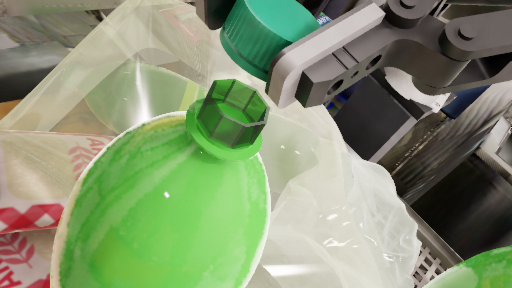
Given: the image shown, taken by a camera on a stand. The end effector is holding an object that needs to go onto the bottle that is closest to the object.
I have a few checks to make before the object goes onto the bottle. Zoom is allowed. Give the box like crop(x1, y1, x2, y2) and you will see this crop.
crop(130, 0, 340, 210)
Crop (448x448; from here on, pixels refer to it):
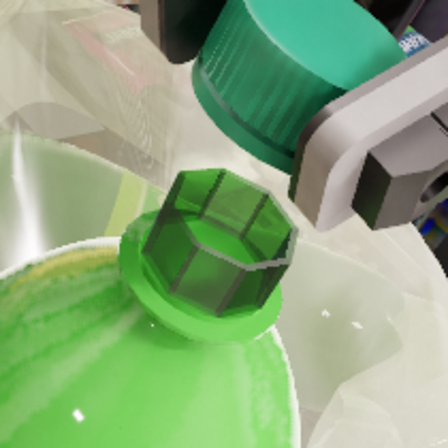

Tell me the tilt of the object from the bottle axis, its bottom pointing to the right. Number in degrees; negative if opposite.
-2

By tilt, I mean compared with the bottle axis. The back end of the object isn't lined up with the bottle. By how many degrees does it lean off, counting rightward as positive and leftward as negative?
+2°

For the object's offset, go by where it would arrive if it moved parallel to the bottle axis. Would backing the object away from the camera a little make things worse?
No

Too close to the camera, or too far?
Too close.

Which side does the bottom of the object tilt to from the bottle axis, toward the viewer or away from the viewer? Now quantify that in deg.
2° toward

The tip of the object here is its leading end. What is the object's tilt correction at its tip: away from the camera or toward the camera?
The tip needs 2° away from the camera.

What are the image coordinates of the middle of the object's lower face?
(281, 113)

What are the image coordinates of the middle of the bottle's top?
(234, 216)

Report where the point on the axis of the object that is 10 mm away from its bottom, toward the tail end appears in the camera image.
(312, 63)

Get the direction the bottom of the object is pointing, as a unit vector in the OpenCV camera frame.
[-0.47, 0.63, 0.62]

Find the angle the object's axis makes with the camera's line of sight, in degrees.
62

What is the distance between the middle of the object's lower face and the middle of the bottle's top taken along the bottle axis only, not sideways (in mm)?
23.9

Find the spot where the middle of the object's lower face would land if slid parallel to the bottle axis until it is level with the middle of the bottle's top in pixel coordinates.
(221, 218)

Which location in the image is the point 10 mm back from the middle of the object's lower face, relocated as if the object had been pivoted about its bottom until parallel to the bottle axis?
(309, 62)
